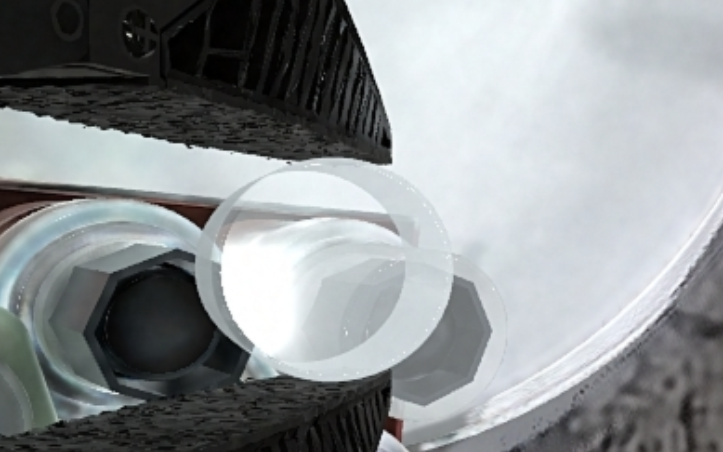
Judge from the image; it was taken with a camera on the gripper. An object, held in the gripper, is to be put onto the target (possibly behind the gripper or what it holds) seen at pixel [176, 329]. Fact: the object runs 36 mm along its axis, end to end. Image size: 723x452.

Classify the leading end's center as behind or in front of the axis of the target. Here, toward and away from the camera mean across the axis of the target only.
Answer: Behind

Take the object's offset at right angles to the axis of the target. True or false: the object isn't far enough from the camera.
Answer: False

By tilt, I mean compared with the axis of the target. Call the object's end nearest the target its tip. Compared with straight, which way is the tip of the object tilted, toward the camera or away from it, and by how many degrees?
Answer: Away from the camera, 12°

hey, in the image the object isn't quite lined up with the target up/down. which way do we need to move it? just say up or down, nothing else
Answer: down

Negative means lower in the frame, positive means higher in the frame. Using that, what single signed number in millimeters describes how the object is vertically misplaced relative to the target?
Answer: +14 mm
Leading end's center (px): (304,266)
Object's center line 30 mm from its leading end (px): (332,269)
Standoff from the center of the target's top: 11 mm
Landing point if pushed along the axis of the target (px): (280,263)
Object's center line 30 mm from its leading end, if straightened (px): (378,275)
